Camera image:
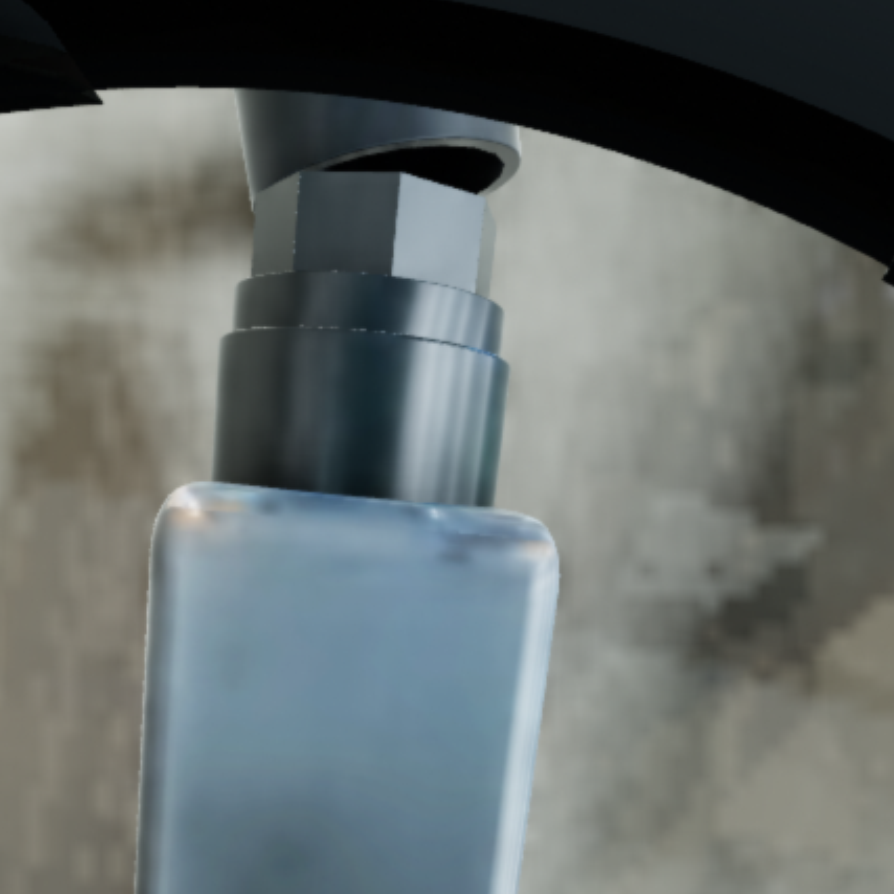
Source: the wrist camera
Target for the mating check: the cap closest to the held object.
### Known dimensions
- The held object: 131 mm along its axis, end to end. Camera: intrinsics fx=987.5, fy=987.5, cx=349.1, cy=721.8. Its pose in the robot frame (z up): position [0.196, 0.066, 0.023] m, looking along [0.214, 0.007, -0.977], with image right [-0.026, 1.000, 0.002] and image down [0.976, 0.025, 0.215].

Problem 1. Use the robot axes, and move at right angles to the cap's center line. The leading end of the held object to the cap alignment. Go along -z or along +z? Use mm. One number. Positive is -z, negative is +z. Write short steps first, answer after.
Move right ≈ 1.1 mm, along [-0.18, 0.98, 0.07]
Move to the far side ≈ 11.0 mm, along [-0.01, 0.07, -1.00]
z: 1.1 × 0.07 + 11.0 × -1.0 = -10.9 mm
Final answer: 10.9

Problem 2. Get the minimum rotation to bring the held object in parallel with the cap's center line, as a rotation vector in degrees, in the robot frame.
[0, 0, 14]

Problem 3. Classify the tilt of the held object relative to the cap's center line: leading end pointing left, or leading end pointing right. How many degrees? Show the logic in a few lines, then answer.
Leading end at (378, 210)
50 mm back along its center line: (336, 686)
If it were straight, that would be at (442, 682)
The difference has a component of 104.8 px left
At about 8.77 px/mm, that's 104.8 / 8.77 = 11.9 mm
Its tail end leans asin(11.9 / 50) = 14° that way, so its leading end points right
Final answer: 14° right

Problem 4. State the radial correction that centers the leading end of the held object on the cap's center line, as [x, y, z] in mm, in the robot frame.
[-0.3, 1.8, -10.9]

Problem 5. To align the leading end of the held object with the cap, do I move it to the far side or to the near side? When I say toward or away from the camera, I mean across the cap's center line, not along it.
Far side

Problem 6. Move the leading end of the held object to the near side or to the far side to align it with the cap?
Far side

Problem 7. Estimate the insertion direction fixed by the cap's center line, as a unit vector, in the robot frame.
[-0.98, -0.18, 0.00]

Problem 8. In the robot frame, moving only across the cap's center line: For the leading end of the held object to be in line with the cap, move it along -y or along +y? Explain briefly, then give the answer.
Move right ≈ 1.1 mm, along [-0.18, 0.98, 0.07]
Move to the far side ≈ 11.0 mm, along [-0.01, 0.07, -1.00]
y: 1.1 × 0.98 + 11.0 × 0.07 = 1.8 mm
Final answer: +y

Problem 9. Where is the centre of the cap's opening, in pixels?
(386, 191)

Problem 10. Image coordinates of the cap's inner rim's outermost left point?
(270, 213)

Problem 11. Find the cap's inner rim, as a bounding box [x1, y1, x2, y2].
[272, 145, 504, 228]

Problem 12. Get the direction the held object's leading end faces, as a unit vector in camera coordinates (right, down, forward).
[0.09, -0.97, -0.22]

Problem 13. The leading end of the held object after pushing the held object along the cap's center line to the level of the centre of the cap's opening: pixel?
(372, 161)
